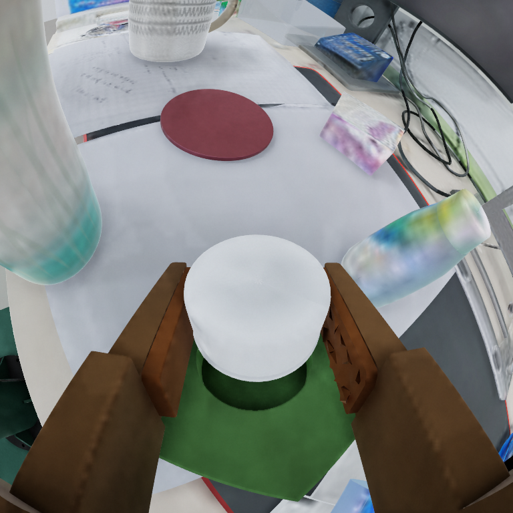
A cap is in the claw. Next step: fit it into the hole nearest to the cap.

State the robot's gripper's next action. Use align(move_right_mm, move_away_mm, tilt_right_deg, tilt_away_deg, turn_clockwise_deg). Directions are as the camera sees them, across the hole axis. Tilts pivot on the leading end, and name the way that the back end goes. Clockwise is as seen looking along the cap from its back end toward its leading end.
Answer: align(-0.5, -0.6, 0, 3, 0)
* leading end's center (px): (256, 322)
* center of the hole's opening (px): (254, 354)
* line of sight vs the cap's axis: 31 deg
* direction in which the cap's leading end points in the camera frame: [-0.02, 0.71, 0.70]
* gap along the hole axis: 16.3 mm
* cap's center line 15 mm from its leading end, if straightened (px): (257, 280)
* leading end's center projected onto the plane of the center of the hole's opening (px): (255, 352)
